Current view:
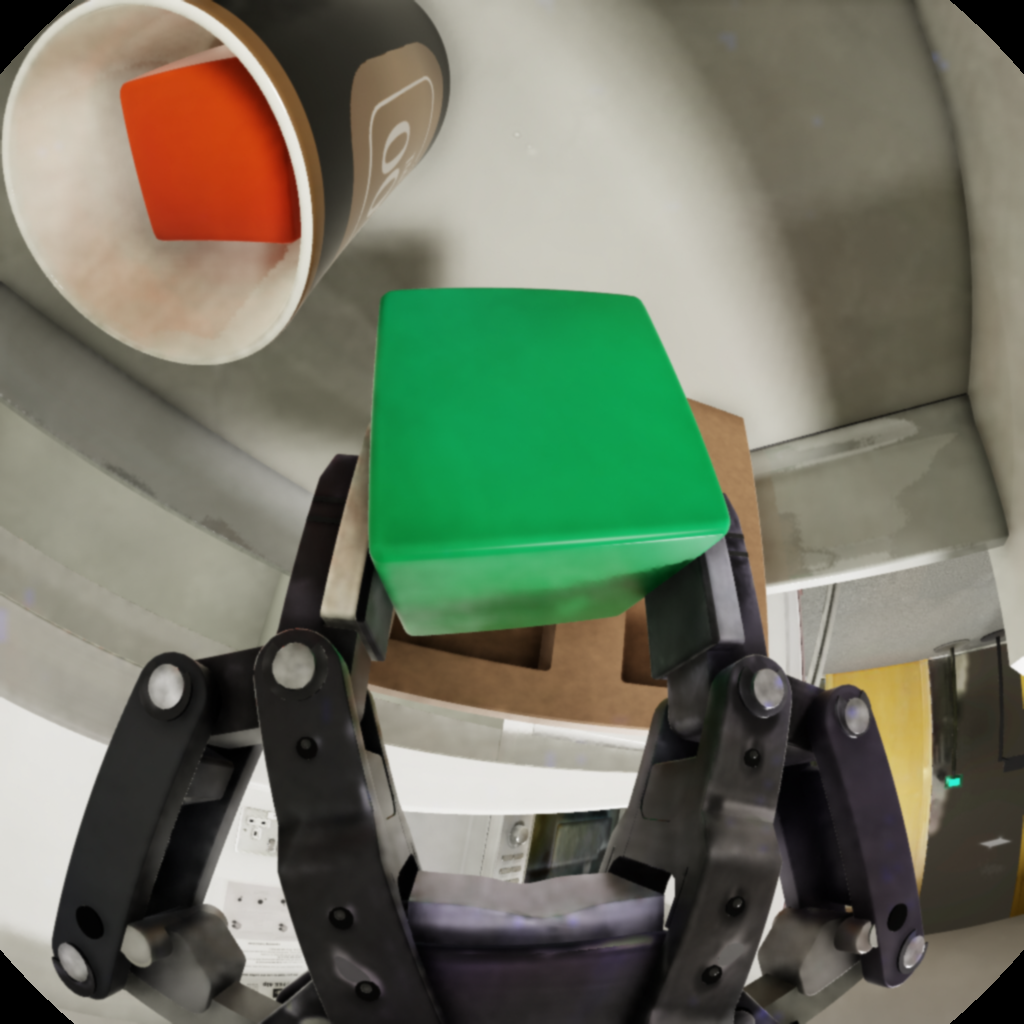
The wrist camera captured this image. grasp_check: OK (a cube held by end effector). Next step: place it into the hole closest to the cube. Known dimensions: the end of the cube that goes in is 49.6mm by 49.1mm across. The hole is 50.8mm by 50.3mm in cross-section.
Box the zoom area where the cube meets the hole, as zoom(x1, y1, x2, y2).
zoom(230, 250, 680, 700)
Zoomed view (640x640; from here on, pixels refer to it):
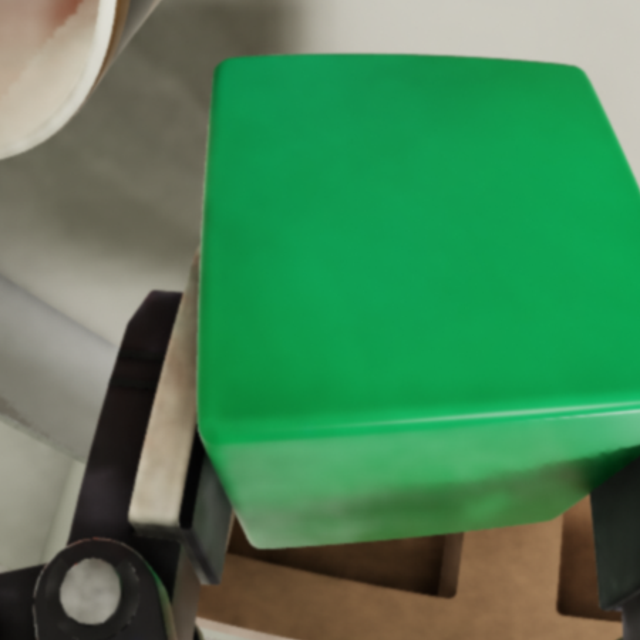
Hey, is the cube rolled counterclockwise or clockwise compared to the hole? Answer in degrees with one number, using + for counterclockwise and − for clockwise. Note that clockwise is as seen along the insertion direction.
16
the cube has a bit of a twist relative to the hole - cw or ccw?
ccw
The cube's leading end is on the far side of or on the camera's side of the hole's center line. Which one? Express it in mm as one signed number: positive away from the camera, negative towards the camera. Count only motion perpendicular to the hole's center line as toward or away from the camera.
-0.1
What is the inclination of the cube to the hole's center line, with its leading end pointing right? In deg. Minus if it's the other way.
3
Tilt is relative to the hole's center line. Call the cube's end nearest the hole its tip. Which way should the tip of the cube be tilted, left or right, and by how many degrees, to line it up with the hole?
Left, 3 degrees
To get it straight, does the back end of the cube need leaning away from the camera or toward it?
Away from the camera
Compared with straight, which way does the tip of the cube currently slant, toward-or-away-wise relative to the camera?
Away from the camera
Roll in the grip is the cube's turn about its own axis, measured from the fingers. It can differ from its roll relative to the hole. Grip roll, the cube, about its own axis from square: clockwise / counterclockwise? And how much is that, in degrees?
10° counterclockwise
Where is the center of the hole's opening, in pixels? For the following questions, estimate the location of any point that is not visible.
(358, 464)
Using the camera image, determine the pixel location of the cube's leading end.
(389, 393)
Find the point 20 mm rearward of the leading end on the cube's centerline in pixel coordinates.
(404, 334)
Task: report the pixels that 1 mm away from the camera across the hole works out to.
4.3
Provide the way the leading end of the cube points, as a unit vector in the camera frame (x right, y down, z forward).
[-0.12, 0.44, 0.89]
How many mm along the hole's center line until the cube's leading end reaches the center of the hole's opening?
36.1 mm
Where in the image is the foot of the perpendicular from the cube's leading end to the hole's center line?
(386, 392)
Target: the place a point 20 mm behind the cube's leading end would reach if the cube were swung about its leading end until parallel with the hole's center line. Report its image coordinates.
(413, 332)
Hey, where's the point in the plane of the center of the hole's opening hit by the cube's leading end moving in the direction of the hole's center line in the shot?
(360, 465)
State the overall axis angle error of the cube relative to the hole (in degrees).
4
